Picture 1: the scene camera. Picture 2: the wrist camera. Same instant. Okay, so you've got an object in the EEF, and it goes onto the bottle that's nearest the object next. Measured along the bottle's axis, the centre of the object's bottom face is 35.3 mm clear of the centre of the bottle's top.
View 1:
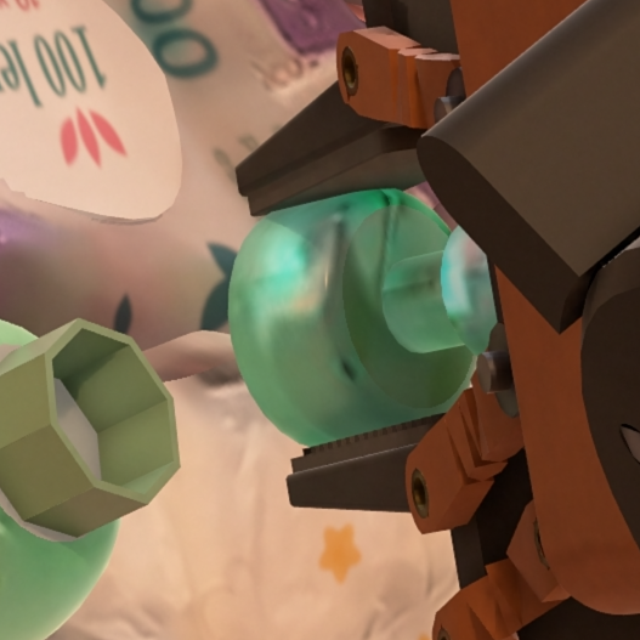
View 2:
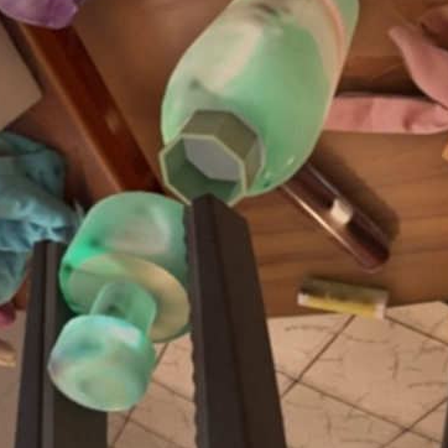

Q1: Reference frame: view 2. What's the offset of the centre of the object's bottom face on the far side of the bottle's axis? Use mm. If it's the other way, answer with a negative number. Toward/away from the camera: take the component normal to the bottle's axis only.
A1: -2

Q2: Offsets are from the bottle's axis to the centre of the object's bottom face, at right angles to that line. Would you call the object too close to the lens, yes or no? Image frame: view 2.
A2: Yes

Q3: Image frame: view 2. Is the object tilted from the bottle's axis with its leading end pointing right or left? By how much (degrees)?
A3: left, 10°

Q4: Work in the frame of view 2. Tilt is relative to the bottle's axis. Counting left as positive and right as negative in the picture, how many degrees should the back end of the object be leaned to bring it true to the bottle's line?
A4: 10°

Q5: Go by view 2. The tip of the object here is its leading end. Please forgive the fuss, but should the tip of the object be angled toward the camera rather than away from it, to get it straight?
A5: Yes

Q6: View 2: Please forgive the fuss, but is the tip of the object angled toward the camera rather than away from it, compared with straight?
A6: No
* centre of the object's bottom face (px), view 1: (309, 328)
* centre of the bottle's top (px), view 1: (113, 410)
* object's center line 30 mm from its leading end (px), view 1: (479, 291)
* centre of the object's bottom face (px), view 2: (148, 247)
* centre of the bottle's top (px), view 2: (202, 173)
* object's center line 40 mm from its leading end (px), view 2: (95, 380)
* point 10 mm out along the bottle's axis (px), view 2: (188, 193)
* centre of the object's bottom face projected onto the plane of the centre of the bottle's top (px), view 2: (203, 167)
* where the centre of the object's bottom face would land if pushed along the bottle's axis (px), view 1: (124, 418)

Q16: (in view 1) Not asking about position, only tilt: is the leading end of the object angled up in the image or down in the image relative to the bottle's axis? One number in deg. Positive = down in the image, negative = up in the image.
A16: -11

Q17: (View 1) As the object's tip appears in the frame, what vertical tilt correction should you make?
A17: Tip tilted down

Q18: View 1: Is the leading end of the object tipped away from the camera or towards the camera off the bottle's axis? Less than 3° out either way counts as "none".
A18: away
